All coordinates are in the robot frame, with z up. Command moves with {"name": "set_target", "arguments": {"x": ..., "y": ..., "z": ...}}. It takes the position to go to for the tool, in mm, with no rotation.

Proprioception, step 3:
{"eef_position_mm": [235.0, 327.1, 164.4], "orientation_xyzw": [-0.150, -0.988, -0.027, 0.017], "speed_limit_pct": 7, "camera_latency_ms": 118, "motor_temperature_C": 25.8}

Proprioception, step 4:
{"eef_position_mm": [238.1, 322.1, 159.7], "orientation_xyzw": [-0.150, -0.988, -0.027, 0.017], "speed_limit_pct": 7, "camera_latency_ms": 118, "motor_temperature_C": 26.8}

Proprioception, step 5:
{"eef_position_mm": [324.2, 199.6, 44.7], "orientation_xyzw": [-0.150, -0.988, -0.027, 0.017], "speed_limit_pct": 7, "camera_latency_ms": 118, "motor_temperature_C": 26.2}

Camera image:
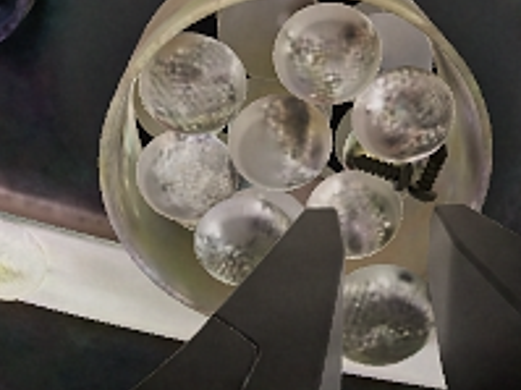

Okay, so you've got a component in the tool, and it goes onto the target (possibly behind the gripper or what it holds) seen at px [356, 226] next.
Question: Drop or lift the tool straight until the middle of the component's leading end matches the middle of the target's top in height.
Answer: {"name": "set_target", "arguments": {"x": 324.2, "y": 199.6, "z": 22.9}}

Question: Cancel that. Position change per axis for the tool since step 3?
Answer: [89.2, -127.5, -119.7]
